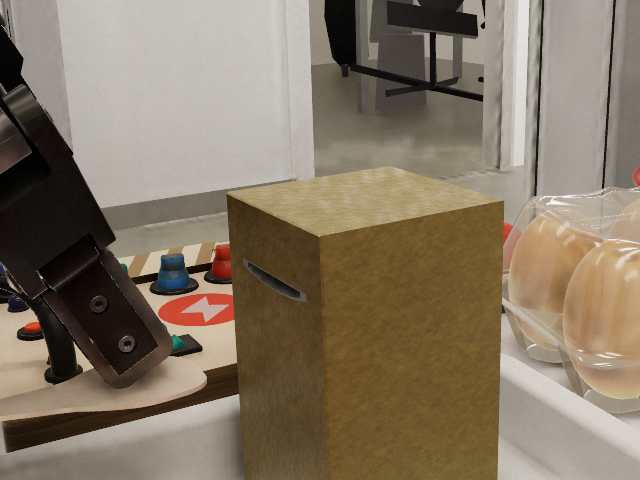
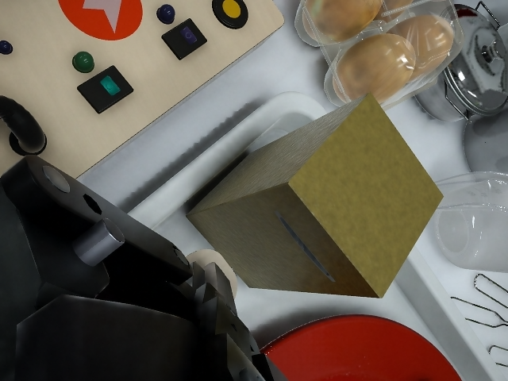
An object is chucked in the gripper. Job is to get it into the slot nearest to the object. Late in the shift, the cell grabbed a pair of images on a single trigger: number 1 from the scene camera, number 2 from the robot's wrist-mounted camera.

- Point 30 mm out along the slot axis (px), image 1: (173, 303)
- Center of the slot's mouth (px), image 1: (273, 282)
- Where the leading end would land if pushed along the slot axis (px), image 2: (254, 232)
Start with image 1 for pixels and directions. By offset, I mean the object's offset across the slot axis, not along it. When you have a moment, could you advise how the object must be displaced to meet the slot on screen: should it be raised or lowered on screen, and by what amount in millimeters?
Raised, 20.1 mm
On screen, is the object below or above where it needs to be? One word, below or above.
below
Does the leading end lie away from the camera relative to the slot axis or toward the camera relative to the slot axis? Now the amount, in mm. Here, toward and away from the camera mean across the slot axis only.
Away, 20.8 mm
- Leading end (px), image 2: (226, 263)
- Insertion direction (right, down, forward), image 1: [0.87, -0.17, 0.47]
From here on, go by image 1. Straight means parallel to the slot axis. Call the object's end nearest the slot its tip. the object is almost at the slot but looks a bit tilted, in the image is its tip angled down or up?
its tip is angled down.
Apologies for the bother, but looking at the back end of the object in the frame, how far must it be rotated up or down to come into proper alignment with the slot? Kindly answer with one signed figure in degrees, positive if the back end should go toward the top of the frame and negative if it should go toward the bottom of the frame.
-4°
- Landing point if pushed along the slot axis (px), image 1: (260, 356)
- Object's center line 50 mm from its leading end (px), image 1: (23, 402)
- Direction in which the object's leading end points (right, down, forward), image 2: [0.63, -0.57, 0.53]
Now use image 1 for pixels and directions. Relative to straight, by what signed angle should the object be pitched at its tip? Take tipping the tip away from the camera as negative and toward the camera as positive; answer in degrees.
-3°
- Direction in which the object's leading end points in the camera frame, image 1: [0.90, -0.11, 0.42]
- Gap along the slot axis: 19.3 mm
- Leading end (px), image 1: (201, 371)
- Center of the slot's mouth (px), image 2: (303, 247)
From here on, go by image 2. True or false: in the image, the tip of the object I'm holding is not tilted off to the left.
True
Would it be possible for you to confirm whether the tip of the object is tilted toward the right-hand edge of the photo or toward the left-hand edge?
It is tilted toward the right-hand edge.
